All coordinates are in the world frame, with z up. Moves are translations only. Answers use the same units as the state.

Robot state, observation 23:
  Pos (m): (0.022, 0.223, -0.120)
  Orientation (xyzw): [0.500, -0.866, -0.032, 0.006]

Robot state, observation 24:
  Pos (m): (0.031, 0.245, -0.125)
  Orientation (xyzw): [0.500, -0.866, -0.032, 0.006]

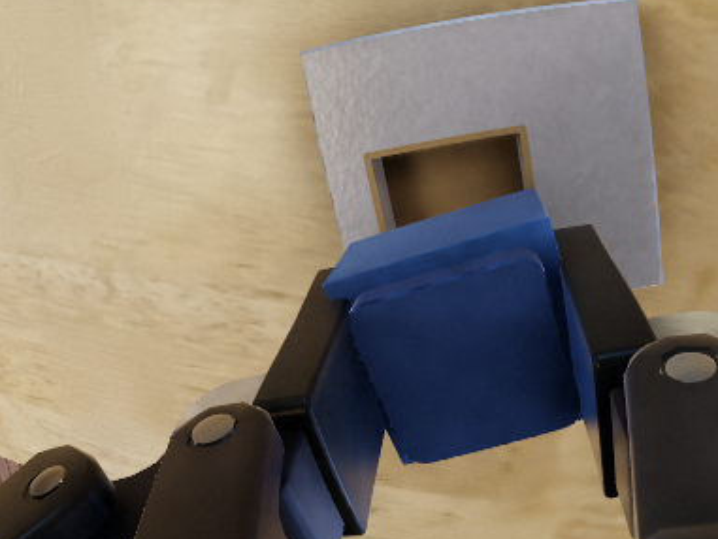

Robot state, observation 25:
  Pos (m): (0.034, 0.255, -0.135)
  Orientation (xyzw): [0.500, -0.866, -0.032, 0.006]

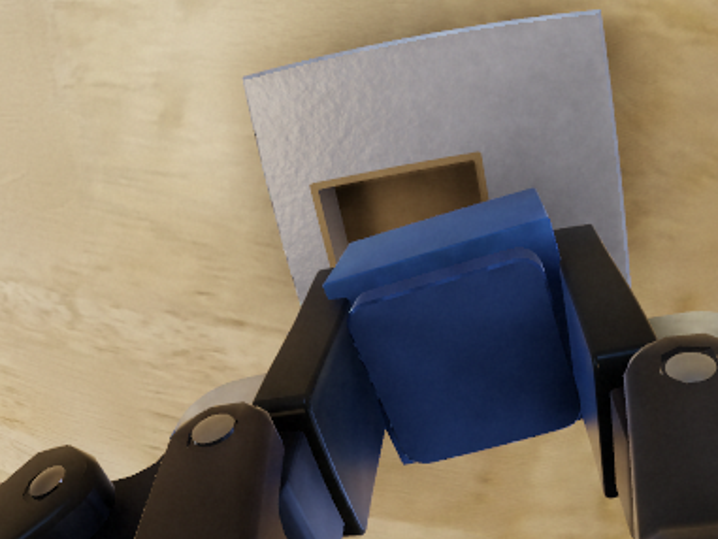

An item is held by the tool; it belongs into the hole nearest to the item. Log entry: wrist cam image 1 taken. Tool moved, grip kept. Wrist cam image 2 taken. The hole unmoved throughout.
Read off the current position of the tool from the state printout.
(0.034, 0.255, -0.135)
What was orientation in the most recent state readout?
[0.500, -0.866, -0.032, 0.006]
